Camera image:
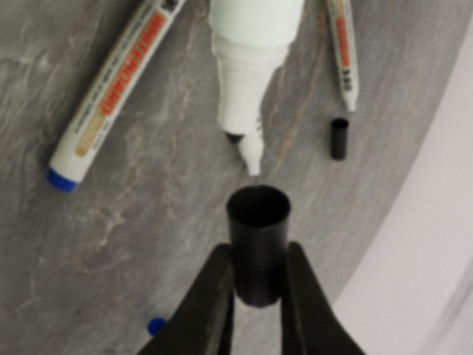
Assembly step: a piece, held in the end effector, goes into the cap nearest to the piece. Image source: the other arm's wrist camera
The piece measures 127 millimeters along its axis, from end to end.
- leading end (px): (233, 142)
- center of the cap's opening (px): (258, 205)
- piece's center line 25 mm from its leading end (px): (254, 19)
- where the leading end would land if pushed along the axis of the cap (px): (237, 208)
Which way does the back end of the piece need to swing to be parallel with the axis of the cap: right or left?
left
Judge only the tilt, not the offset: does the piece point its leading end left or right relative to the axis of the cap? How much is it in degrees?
left, 10 deg
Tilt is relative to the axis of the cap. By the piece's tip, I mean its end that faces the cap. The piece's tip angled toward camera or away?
away
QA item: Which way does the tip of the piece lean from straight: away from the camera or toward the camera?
The tip leans 7° away from the camera.
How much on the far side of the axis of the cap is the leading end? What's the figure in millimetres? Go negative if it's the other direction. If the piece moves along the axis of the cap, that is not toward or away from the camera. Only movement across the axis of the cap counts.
-1
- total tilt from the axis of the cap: 12 deg
